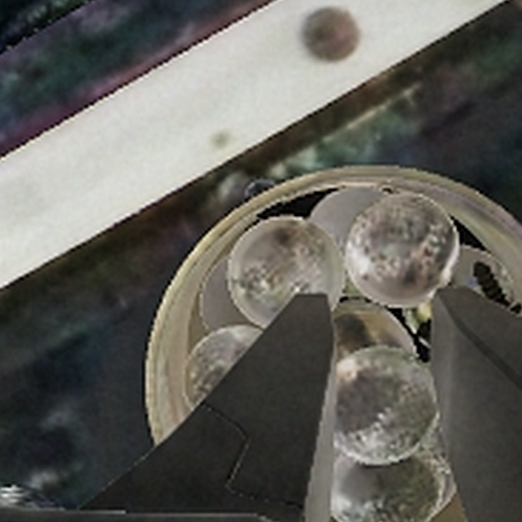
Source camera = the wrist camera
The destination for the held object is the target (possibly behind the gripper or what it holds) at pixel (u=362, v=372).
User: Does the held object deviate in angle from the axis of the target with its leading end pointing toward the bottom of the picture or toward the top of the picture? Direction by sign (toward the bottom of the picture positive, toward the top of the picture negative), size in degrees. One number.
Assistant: 0

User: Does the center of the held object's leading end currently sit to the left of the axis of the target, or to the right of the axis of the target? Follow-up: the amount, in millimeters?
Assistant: right, 1.7 mm

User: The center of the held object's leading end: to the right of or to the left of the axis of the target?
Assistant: right

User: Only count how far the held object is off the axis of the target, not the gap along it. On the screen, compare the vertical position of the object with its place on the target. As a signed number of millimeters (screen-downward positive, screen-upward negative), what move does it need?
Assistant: -3.3 mm

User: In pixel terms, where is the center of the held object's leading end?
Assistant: (378, 404)

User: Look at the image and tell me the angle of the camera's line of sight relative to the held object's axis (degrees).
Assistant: 16 degrees

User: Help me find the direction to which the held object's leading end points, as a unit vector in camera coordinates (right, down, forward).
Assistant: [0.01, 0.12, 0.99]

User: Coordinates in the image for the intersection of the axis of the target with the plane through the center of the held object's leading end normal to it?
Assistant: (365, 379)

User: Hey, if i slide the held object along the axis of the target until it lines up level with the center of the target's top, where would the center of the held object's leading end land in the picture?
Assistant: (375, 396)
